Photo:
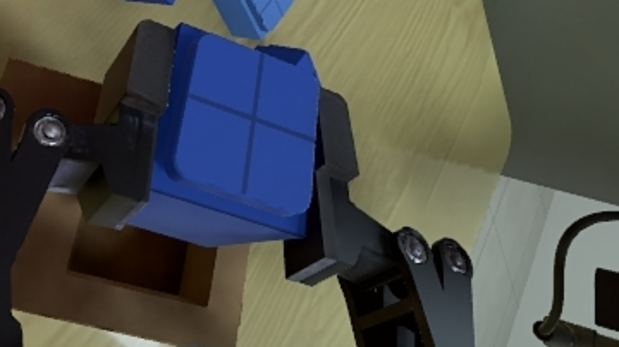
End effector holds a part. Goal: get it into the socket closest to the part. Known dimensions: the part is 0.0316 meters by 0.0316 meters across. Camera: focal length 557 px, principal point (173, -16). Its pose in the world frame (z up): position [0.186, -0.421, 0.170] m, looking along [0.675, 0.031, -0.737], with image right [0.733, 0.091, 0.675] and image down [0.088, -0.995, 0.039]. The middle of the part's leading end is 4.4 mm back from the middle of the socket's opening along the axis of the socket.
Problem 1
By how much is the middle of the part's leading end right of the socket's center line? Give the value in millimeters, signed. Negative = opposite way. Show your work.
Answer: Leading end at (162, 160), socket at (154, 212)
Gap along the axis ≈ 4.4 mm
Pushed straight in, it lands at (158, 162)
Its miss has a component of 3.1 px right
Scale that way ≈ 4.04 px/mm
Offset = 3.1 / 4.04 = 0.8 mm
=> 0.8

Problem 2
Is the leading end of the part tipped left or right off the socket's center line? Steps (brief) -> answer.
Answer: Leading end at (162, 160)
30 mm back along its center line: (219, 134)
If it were straight, that would be at (198, 142)
The difference has a component of 21.7 px right
At about 4.94 px/mm, that's 21.7 / 4.94 = 4.4 mm
Its rear end leans asin(4.4 / 30) = 8° that way, so its leading end points left
=> left

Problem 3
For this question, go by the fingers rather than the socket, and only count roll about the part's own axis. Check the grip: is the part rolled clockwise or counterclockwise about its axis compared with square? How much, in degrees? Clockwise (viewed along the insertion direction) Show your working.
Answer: Across its leading end, its midline runs from (147, 229) to (175, 98)
Square in the fingers, that would run from (147, 230) to (175, 98)
So it's rolled about 0°
=> 0 degrees

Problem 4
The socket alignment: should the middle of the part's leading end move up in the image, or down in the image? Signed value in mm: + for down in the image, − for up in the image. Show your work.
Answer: Leading end at (162, 160), socket at (154, 212)
Gap along the axis ≈ 4.4 mm
Pushed straight in, it lands at (158, 162)
Its miss has a component of 50.7 px up in the image
Scale that way ≈ 4.39 px/mm
Offset = 50.7 / 4.39 = 11.5 mm
=> 11.5

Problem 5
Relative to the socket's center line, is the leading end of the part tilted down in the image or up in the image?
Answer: down

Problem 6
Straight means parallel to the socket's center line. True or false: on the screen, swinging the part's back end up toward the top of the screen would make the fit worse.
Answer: True

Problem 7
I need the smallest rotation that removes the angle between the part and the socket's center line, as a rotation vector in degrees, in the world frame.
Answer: [1, -8, 4]

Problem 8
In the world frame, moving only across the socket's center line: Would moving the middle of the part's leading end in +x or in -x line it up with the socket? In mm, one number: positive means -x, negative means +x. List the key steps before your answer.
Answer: Move right ≈ -0.8 mm, along [0.87, 0.00, 0.49]
Move down in the image ≈ 11.5 mm, along [-0.19, -0.92, 0.33]
x: -0.8 × 0.87 + 11.5 × -0.19 = -2.9 mm
=> 2.9

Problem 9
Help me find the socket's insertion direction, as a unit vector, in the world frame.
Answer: [0.45, -0.38, -0.81]

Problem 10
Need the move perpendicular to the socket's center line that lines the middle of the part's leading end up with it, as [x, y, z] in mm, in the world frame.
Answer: [-2.9, -10.7, 3.5]
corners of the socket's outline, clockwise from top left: (105, 124), (232, 159), (207, 308), (64, 274)
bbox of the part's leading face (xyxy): [81, 77, 230, 248]
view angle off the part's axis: 24 degrees
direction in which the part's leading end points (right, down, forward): [-0.39, 0.43, 0.82]
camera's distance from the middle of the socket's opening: 14.3 cm
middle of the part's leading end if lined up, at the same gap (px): (158, 212)
